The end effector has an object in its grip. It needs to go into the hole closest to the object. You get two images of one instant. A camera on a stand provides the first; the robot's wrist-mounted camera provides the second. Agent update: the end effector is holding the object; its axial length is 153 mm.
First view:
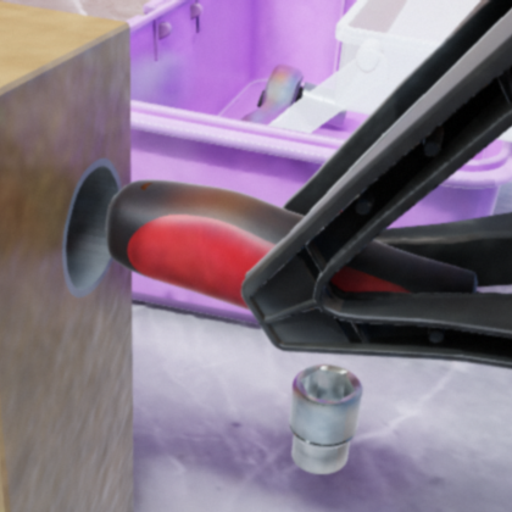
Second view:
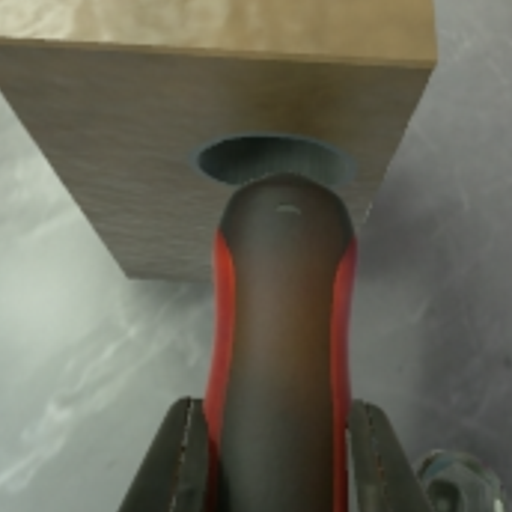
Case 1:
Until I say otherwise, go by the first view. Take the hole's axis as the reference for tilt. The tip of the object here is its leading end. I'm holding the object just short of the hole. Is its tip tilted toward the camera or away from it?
Toward the camera.
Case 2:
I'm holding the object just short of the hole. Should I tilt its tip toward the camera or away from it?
Away from the camera.
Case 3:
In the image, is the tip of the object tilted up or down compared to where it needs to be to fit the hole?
up
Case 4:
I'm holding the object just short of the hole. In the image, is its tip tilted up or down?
Up
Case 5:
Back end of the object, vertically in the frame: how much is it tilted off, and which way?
5.7°, down
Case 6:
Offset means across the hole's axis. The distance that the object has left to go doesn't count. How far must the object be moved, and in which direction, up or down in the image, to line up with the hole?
3 mm down
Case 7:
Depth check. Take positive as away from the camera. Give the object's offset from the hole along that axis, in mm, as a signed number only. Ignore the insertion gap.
+1
